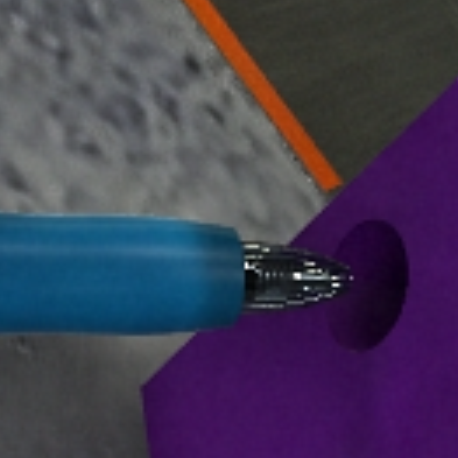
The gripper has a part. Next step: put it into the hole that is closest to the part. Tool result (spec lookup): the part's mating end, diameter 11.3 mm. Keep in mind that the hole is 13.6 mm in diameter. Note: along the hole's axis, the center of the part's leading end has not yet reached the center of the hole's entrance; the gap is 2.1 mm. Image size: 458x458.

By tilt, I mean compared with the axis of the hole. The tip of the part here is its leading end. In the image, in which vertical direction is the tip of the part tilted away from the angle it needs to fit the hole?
Up

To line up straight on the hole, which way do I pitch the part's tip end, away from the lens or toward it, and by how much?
Away from the lens, 12°

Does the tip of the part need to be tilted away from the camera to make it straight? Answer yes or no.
yes

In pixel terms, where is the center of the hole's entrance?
(364, 285)

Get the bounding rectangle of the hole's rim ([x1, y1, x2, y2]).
[323, 219, 408, 352]

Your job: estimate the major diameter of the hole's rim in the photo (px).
135 px

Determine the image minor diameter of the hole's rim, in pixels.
81 px

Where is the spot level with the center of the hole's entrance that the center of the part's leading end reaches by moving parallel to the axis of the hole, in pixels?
(362, 282)

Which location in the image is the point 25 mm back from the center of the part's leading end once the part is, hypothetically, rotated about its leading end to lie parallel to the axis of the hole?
(118, 232)
